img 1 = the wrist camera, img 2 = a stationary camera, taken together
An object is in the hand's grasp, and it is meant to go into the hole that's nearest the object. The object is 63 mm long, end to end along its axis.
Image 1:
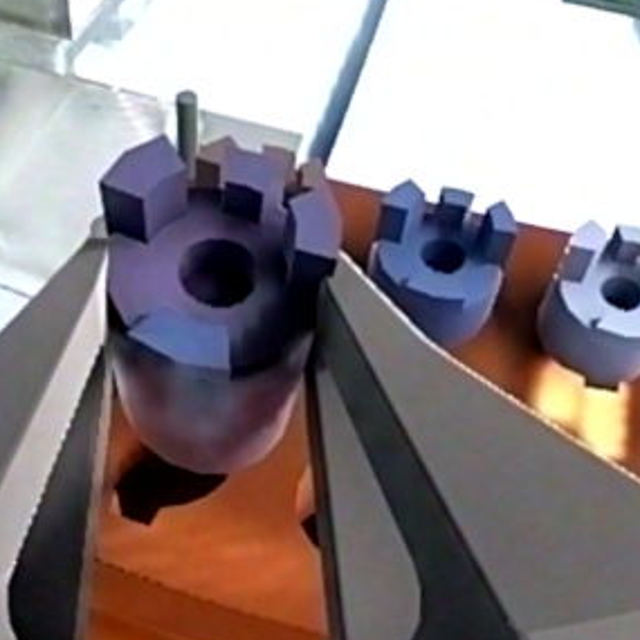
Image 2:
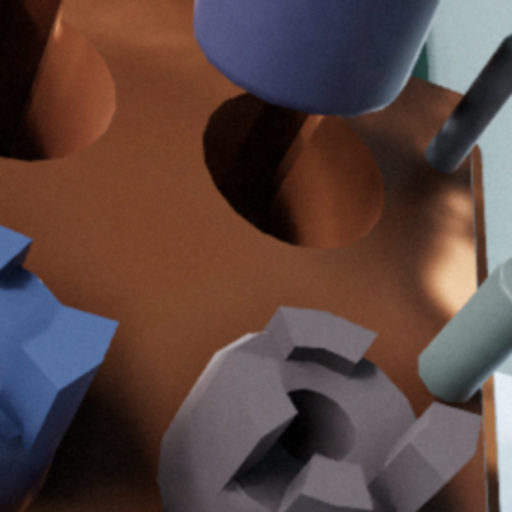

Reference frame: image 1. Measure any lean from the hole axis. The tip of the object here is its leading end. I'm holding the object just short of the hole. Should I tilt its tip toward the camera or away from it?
Toward the camera.
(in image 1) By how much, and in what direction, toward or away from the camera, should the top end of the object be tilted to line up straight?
12° away from the camera
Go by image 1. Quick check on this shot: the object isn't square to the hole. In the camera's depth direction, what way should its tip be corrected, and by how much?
Toward the camera, 12°
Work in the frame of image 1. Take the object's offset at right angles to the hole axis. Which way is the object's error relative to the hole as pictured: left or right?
Right
